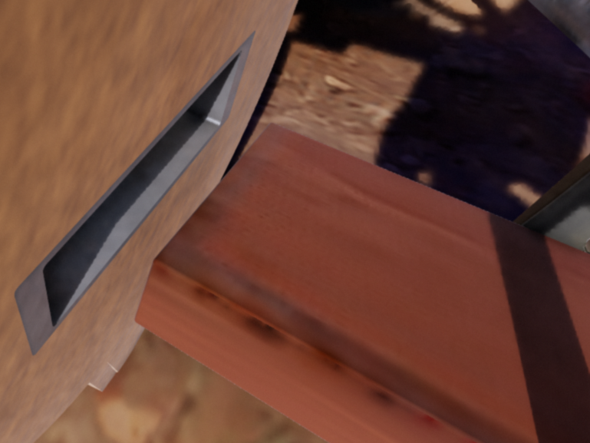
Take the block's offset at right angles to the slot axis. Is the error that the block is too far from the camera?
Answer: Yes

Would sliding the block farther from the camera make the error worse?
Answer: Yes

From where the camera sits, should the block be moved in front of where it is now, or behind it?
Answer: in front

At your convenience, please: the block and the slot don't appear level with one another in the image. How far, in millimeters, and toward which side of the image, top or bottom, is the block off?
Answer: Toward the bottom, 0.8 mm

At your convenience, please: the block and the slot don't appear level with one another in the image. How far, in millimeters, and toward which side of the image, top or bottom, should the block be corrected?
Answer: Toward the top, 0.8 mm

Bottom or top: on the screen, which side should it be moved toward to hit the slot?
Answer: top
